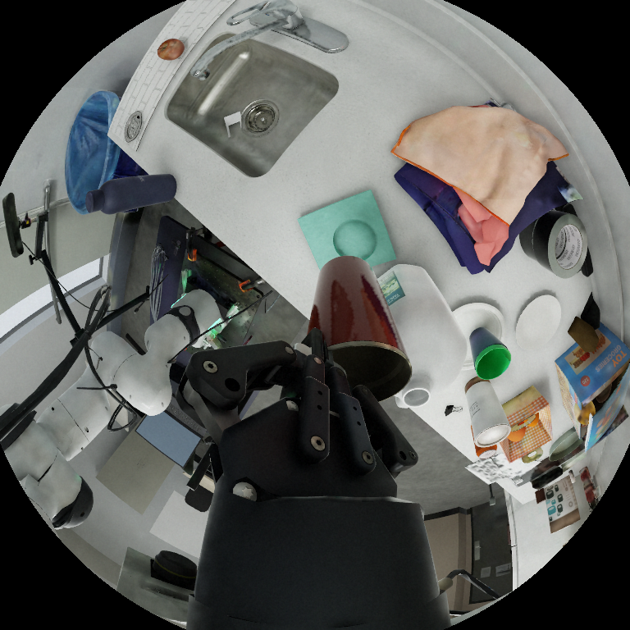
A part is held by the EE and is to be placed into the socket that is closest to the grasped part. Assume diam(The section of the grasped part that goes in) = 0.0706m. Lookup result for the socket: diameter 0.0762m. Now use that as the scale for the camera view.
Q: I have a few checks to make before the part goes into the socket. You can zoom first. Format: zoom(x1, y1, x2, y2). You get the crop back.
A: zoom(210, 150, 450, 390)
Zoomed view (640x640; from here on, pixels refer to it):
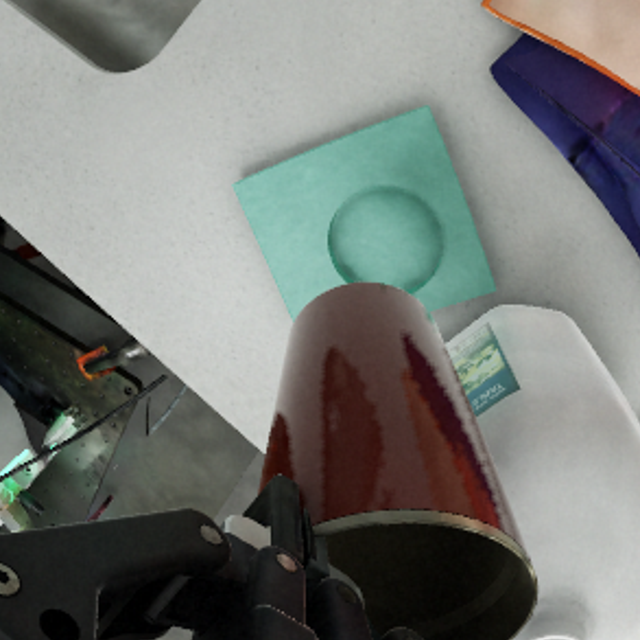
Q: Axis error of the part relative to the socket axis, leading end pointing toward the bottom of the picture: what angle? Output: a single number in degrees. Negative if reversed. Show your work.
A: Leading end at [363, 347]
50 mm back along its center line: [371, 418]
If it were straight, that would be at [347, 392]
The difference has a component of 25.5 px toward the bottom of the picture
At about 2.36 px/mm, that's 25.5 / 2.36 = 10.8 mm
Its rear end leans asin(10.8 / 50) = 12° that way, so its leading end points toward the top of the picture
Answer: -12
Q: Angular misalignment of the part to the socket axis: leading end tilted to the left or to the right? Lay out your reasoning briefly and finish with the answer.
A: Leading end at [363, 347]
50 mm back along its center line: [371, 418]
If it were straight, that would be at [347, 392]
The difference has a component of 24.8 px to the right
At about 2.59 px/mm, that's 24.8 / 2.59 = 9.6 mm
Its rear end leans asin(9.6 / 50) = 11° that way, so its leading end points to the left
Answer: Left
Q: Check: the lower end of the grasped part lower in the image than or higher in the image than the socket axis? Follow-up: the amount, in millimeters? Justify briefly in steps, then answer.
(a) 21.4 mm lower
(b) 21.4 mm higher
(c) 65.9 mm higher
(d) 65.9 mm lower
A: Leading end at [363, 347], socket at [385, 243]
Gap along the axis ≈ 142.5 mm
Pushed straight in, it lands at [388, 274]
Its miss has a component of 31.5 px toward the bottom of the picture
Scale that way ≈ 1.47 px/mm
Offset = 31.5 / 1.47 = 21.4 mm
Answer: a
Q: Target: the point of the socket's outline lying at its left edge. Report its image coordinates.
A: [327, 238]
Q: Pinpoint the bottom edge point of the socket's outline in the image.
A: [382, 298]
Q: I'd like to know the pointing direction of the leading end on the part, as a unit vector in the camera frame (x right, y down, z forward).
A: [0.05, -0.66, 0.75]
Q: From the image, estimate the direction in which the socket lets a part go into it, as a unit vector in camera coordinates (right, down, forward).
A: [0.24, -0.47, 0.85]
